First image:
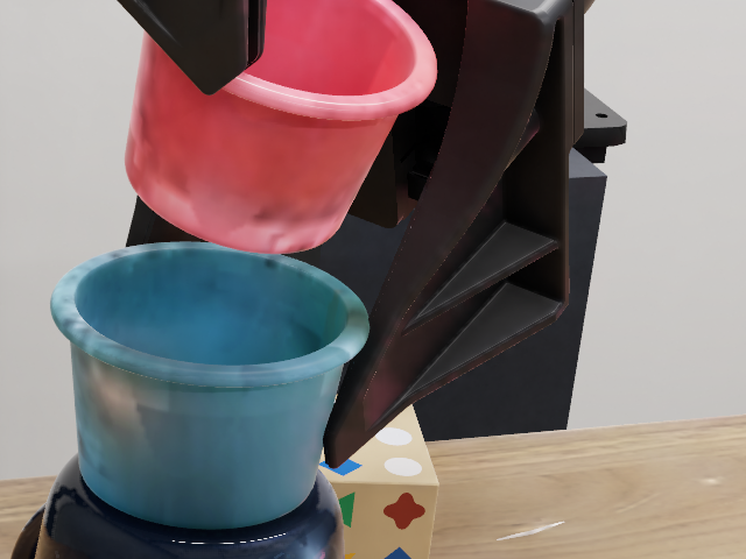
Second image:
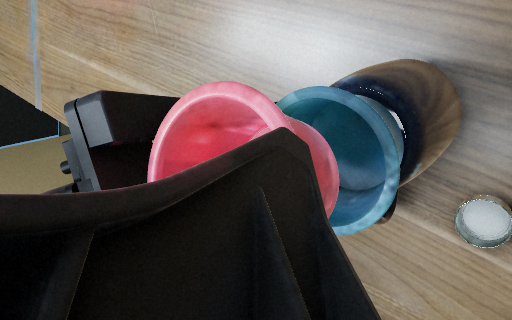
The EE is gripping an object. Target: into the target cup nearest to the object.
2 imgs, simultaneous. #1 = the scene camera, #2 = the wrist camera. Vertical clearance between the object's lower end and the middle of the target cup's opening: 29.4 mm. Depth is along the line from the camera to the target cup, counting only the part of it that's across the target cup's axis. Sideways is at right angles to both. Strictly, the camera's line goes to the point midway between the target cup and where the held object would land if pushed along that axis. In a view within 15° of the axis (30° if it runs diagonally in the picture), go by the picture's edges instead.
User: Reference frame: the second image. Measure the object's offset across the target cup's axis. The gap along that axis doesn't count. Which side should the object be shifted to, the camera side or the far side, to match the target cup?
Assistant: The camera side, 1.9 mm.

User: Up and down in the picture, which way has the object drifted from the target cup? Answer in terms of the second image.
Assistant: Up

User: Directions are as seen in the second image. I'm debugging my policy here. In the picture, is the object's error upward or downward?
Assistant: Upward

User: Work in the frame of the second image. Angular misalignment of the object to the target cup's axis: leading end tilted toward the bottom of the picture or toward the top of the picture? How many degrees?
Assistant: Down, 13°

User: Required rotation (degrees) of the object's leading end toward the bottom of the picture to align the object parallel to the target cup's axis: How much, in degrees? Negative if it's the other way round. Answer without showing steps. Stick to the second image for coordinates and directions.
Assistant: -13

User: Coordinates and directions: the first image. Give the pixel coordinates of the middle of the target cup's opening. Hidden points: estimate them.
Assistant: (211, 303)

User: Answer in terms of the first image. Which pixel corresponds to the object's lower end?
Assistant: (233, 188)

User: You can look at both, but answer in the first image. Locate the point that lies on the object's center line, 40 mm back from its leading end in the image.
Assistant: (280, 44)

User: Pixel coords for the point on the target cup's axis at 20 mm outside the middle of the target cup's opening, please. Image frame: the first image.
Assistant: (218, 226)

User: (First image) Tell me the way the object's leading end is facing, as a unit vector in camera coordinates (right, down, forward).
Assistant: [-0.30, 0.79, 0.53]

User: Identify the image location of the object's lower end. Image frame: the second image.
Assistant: (284, 179)

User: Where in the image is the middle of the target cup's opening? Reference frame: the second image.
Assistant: (319, 164)

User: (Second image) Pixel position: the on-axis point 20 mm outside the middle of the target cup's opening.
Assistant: (299, 176)

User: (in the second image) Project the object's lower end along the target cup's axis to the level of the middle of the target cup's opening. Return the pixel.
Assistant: (314, 162)

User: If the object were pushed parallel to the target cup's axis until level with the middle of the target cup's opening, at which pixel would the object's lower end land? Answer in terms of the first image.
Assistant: (222, 302)

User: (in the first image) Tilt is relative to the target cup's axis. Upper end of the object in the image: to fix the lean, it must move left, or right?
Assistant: left

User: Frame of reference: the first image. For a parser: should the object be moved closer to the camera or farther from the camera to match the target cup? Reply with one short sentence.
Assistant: It should be moved closer to the camera.

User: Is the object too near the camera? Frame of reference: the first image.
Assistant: No

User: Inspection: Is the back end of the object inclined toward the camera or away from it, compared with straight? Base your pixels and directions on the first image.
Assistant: The back end is inclined 10° toward the camera.

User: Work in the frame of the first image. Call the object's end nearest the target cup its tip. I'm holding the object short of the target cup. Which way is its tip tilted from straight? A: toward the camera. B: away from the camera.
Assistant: B
